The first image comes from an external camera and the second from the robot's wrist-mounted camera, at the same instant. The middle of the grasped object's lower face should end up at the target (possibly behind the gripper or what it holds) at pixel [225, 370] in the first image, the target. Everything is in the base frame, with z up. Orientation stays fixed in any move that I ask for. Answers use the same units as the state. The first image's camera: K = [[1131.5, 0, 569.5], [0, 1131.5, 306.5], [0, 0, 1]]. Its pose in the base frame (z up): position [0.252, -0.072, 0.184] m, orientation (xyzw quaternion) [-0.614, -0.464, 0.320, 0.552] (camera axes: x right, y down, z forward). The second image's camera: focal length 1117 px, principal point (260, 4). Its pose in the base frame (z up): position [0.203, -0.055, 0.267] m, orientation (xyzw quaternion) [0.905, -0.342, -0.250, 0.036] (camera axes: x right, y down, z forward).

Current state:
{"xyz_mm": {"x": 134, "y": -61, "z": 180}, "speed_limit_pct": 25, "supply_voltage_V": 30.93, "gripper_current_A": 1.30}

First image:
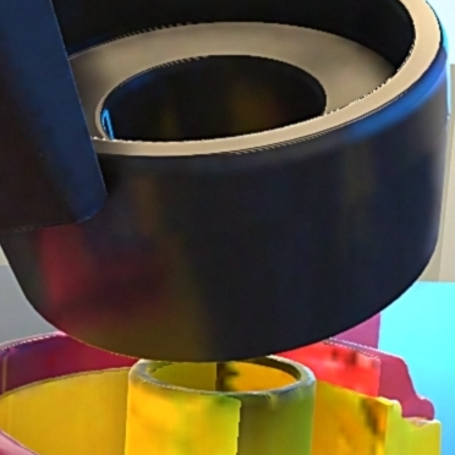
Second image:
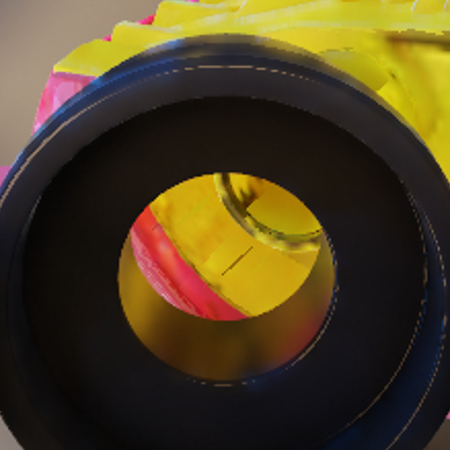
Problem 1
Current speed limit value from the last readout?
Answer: 25%
